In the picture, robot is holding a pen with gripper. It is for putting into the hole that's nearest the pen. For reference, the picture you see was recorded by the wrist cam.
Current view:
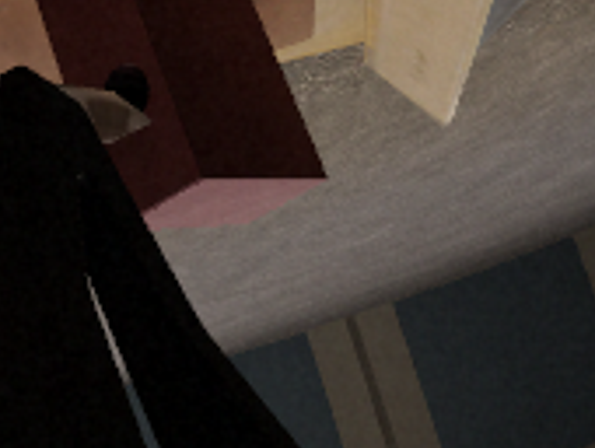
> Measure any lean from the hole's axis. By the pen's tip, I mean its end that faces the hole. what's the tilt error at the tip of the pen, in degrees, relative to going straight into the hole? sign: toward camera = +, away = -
-15°
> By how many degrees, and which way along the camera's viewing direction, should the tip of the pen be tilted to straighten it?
15° toward the camera
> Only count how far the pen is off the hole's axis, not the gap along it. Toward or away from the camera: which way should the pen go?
Away from the camera
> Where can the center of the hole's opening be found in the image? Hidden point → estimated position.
(125, 94)
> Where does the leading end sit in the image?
(148, 121)
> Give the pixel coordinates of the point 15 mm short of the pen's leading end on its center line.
(108, 117)
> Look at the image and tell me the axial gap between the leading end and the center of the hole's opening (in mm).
2.6 mm
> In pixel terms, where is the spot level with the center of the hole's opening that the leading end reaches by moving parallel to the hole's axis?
(158, 122)
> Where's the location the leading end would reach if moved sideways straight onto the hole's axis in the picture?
(115, 93)
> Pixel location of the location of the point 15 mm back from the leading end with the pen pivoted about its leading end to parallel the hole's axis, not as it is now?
(87, 116)
